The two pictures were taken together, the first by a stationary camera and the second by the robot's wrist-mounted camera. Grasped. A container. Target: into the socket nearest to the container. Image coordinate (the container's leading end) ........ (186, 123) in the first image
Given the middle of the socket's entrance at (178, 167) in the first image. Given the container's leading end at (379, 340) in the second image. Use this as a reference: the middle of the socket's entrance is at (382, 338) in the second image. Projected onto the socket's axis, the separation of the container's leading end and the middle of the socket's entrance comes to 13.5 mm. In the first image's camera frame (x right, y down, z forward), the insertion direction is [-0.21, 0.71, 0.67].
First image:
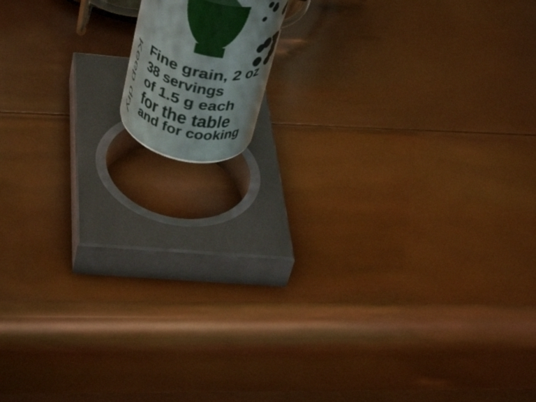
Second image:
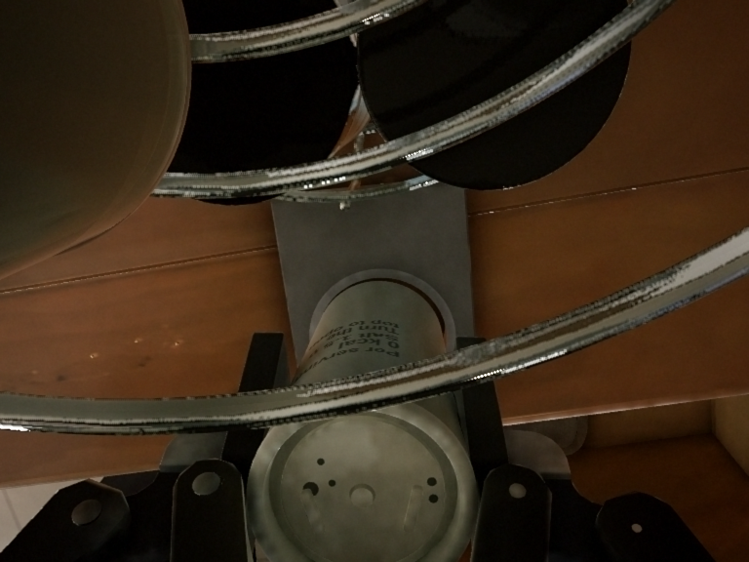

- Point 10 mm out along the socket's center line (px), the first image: (184, 143)
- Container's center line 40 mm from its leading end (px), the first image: (212, 12)
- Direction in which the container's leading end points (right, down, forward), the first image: [-0.23, 0.77, 0.60]
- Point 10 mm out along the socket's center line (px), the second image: (380, 350)
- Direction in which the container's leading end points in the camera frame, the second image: [0.04, -0.21, 0.98]
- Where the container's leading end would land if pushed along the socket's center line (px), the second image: (381, 325)
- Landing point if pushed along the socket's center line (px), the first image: (178, 156)
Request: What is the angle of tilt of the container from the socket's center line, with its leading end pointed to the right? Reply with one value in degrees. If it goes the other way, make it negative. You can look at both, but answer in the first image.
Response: 0
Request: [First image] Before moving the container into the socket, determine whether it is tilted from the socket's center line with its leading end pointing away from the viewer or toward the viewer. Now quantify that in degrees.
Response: Toward, 6 deg
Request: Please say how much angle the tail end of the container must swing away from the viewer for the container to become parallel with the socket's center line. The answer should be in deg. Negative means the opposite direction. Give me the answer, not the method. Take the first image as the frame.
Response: -6
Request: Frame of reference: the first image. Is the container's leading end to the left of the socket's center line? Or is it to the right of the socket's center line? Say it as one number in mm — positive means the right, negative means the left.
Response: -1
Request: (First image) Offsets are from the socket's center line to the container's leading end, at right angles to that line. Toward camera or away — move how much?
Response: 5 mm toward the camera.
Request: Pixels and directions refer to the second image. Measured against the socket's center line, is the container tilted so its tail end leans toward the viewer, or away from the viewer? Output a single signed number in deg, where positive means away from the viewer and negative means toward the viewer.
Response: -6
